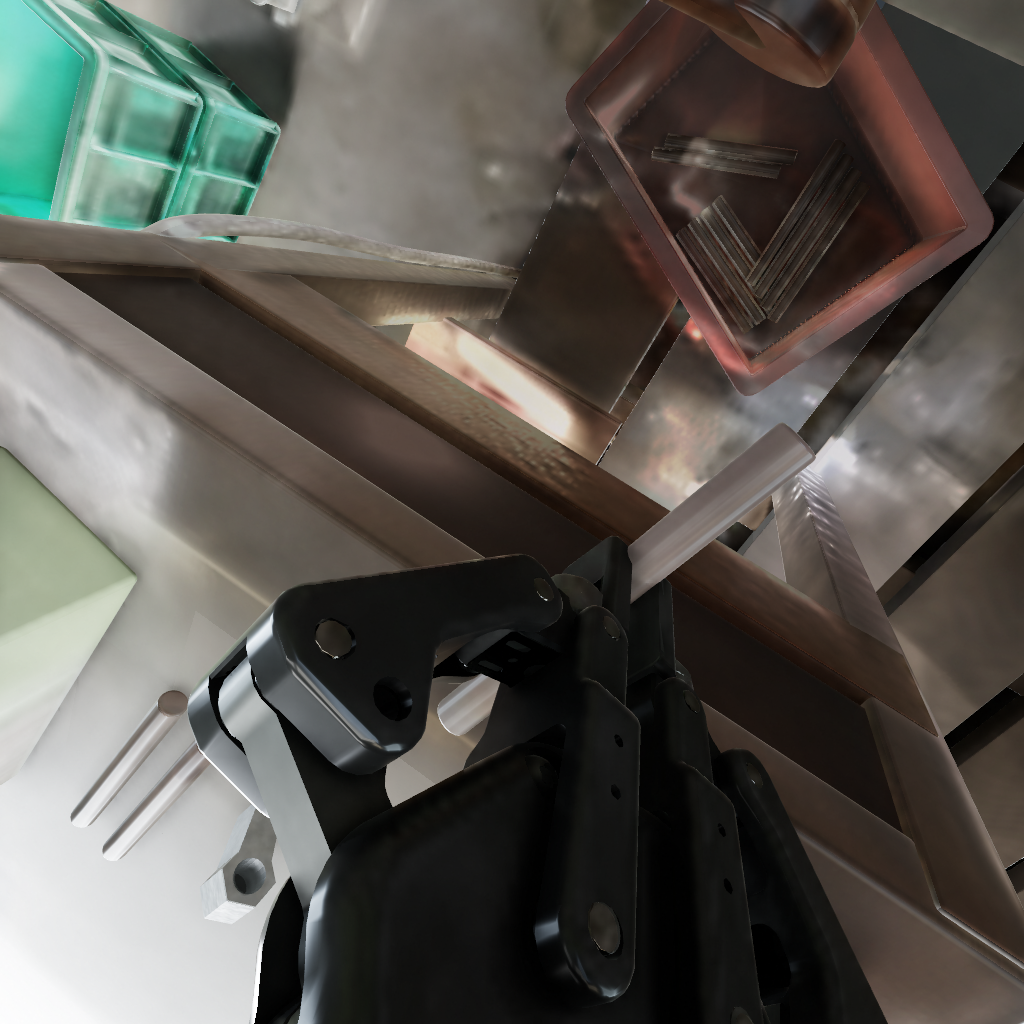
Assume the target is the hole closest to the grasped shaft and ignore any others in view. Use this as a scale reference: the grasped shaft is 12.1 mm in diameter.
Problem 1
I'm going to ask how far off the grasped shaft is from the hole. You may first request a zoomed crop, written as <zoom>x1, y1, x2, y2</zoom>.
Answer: <zoom>160, 604, 580, 1024</zoom>
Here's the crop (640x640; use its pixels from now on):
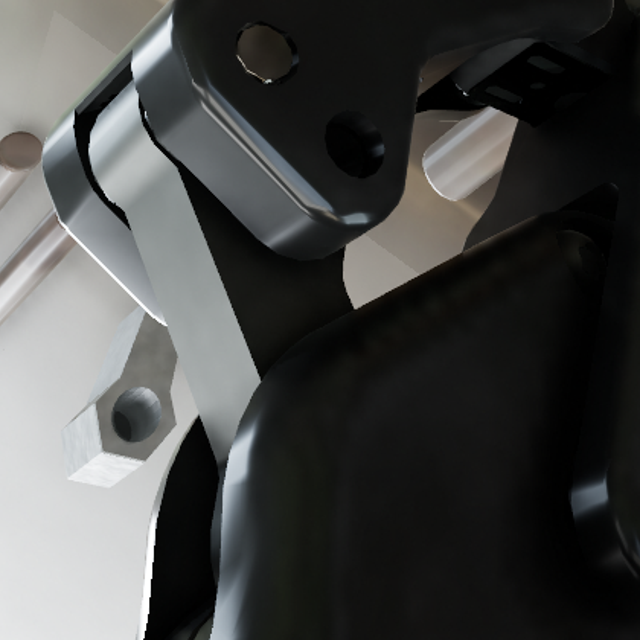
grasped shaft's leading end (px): [443, 174]
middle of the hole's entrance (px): [136, 414]
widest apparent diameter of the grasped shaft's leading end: 62 px
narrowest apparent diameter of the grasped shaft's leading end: 36 px
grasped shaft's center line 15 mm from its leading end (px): [494, 133]
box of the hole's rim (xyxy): [111, 386, 161, 442]
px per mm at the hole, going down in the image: 4.5
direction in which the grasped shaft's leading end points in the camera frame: [-0.70, 0.64, 0.32]
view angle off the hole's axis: 26.6 deg
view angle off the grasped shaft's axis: 54.7 deg
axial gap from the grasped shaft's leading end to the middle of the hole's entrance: 126.2 mm
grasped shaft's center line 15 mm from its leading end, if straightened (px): [489, 138]
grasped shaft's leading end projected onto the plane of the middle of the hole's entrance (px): [162, 393]

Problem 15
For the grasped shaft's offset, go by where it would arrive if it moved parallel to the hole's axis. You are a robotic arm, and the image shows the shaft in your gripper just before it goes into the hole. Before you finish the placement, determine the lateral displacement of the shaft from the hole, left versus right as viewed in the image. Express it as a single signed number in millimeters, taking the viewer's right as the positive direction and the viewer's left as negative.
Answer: +5.0 mm

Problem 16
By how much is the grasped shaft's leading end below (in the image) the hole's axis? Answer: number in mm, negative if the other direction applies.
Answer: -6.2

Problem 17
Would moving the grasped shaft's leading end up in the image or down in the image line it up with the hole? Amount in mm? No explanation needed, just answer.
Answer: down, 6.2 mm

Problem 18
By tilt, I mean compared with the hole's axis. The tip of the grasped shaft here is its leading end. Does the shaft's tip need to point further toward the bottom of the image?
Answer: No
